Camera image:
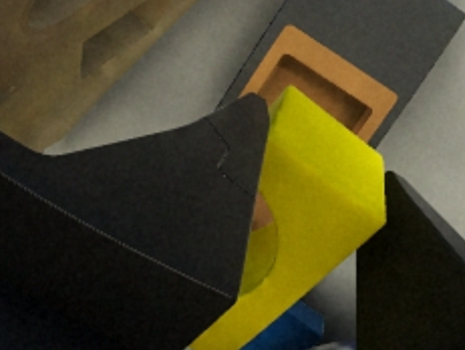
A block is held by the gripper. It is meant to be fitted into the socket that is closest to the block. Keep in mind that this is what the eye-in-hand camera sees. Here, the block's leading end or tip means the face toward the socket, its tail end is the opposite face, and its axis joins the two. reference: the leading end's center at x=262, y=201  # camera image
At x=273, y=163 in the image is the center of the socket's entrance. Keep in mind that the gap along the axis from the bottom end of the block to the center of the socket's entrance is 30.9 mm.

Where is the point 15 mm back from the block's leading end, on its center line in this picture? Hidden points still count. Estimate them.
x=252, y=233

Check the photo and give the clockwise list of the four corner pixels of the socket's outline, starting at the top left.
x=284, y=51, x=374, y=110, x=264, y=261, x=181, y=209

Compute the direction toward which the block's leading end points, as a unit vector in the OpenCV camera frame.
[0.09, -0.28, 0.96]

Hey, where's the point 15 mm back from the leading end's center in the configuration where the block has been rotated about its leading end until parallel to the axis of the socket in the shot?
x=254, y=225

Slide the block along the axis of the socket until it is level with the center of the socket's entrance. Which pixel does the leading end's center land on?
x=274, y=163

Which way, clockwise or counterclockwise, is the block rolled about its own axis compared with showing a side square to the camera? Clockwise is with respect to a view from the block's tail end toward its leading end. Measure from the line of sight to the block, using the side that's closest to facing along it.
Clockwise

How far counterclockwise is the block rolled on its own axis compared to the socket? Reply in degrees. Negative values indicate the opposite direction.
-6

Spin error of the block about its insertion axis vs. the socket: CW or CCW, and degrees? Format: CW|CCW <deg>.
CW 6

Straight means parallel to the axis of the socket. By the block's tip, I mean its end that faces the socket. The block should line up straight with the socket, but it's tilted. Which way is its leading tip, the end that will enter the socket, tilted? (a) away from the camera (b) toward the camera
b
